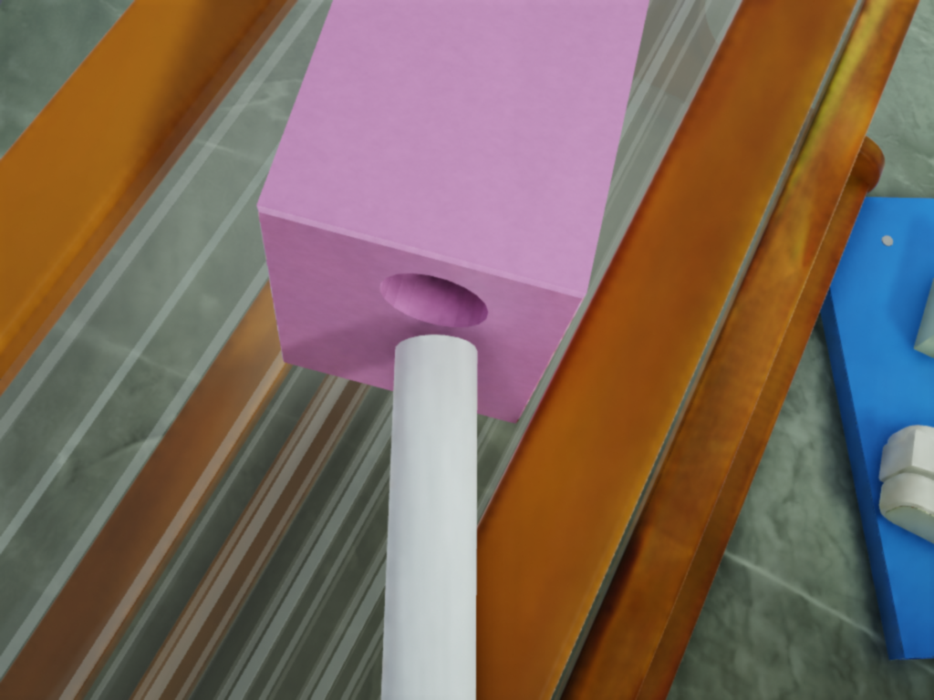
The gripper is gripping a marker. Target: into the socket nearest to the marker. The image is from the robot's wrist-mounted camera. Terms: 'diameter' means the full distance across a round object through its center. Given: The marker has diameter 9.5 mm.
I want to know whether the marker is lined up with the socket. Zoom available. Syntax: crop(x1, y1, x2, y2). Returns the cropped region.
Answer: crop(170, 240, 600, 670)
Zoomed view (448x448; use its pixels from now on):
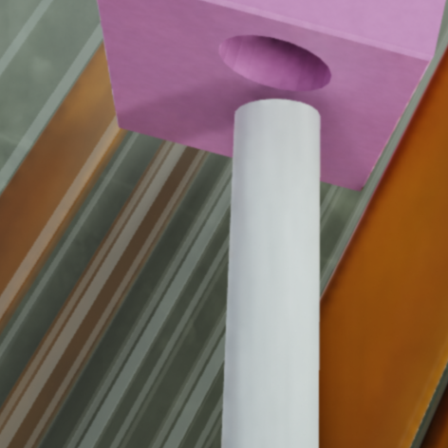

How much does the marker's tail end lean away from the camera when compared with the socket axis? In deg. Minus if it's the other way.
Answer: -2

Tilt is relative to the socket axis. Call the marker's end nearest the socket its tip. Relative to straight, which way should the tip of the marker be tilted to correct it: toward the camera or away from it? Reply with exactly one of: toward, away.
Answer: toward

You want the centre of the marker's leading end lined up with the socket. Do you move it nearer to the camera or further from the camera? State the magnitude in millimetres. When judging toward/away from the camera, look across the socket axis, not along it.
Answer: Nearer, 5.6 mm

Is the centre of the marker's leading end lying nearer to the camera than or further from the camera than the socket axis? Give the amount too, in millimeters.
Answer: Further, 5.6 mm

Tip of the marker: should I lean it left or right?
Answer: Right.

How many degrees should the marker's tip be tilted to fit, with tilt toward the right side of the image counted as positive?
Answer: 13°

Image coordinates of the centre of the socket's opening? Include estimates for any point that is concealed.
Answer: (274, 64)

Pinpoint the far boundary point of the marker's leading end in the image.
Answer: (272, 132)

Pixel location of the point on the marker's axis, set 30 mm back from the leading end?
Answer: (271, 391)

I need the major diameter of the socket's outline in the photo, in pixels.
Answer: 116 px

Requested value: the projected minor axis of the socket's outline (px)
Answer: 48 px

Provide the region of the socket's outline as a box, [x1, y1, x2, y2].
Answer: [218, 35, 331, 91]

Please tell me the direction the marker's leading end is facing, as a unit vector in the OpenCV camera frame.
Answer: [0.01, -0.92, 0.39]

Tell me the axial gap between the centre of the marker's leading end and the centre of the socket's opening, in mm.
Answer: 3.5 mm

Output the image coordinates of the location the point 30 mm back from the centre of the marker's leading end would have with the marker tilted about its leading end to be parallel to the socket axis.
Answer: (204, 383)

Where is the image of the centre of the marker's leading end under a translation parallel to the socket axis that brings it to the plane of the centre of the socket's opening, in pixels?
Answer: (285, 88)
